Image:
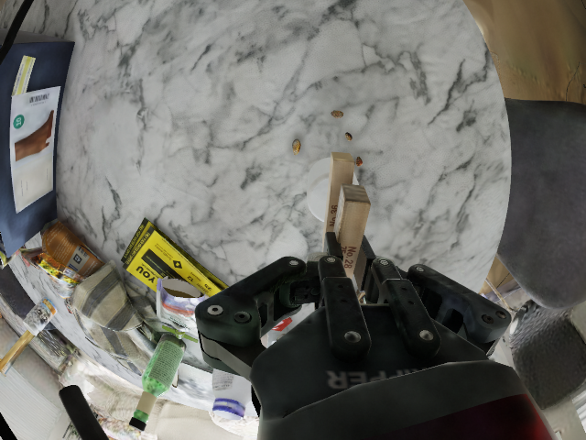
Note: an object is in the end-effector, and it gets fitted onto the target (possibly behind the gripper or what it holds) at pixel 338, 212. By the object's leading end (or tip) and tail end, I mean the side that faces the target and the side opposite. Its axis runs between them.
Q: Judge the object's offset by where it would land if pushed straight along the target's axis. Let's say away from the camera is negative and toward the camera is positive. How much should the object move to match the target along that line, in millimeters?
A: +11 mm
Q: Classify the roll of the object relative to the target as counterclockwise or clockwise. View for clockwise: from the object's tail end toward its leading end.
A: clockwise
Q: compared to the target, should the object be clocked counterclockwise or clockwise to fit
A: counterclockwise
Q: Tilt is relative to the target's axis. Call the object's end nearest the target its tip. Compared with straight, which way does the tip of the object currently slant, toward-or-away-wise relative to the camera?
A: Toward the camera
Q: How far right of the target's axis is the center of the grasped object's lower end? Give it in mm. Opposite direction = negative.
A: +1
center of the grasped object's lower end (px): (343, 234)
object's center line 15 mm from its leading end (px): (344, 247)
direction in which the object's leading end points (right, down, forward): [0.08, -0.51, 0.86]
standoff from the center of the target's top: 12 mm
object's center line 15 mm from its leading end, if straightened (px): (345, 246)
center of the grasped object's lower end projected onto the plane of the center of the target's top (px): (341, 226)
